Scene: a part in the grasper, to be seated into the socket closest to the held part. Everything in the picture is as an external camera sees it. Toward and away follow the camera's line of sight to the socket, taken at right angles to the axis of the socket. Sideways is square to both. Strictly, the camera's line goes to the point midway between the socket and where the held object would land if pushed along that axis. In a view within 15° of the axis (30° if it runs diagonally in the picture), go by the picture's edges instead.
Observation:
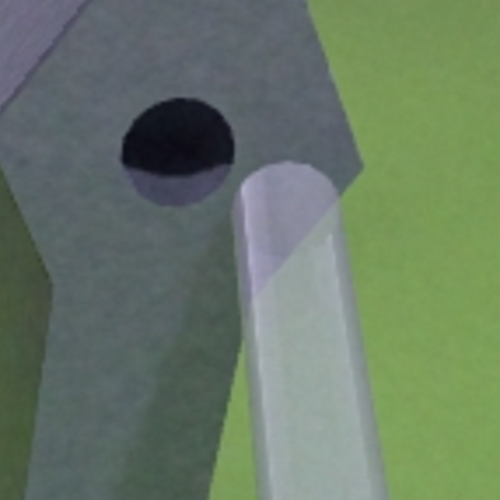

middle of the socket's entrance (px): [178, 153]
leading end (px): [286, 210]
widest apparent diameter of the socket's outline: 118 px
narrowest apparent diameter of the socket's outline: 106 px
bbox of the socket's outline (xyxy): [121, 98, 234, 206]
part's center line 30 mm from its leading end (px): [318, 465]
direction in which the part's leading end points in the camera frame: [-0.01, -0.58, 0.81]
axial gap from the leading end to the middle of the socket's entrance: 4 mm
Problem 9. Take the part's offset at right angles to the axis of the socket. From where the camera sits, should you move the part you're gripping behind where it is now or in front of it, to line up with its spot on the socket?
In front
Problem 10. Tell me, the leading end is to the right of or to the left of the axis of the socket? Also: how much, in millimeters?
right, 5 mm
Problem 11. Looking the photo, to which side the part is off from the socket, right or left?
Right
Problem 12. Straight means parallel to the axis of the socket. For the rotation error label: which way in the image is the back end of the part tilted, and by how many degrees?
Left, 11°
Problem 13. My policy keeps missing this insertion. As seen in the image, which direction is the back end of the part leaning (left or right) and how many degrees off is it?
Left, 11 degrees
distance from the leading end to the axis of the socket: 7 mm
